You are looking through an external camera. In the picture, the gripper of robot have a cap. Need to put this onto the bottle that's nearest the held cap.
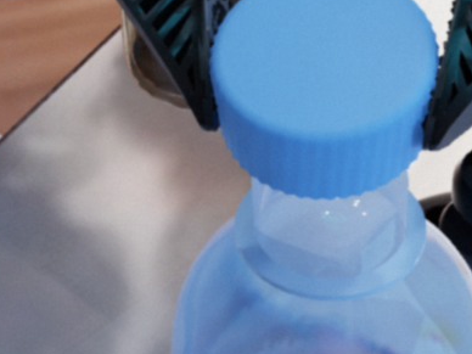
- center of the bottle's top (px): (329, 178)
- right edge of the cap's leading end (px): (434, 107)
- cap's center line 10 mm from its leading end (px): (322, 65)
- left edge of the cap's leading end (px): (219, 111)
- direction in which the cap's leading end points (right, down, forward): [0.14, 0.58, 0.80]
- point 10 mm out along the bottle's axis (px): (329, 131)

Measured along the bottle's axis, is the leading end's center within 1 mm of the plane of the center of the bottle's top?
no
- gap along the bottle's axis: 21.6 mm
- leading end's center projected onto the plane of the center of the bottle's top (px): (325, 216)

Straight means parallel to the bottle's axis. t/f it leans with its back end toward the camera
true

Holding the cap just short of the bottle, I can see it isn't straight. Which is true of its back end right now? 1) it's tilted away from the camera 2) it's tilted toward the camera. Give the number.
2

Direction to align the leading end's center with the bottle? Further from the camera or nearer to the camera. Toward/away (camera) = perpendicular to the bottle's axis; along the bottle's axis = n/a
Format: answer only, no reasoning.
further

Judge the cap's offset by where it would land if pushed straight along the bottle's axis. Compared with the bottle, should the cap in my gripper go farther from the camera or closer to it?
It should go farther from the camera.

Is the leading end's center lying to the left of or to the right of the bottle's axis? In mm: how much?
0.7 mm left

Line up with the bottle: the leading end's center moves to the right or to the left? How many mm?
0.7 mm right
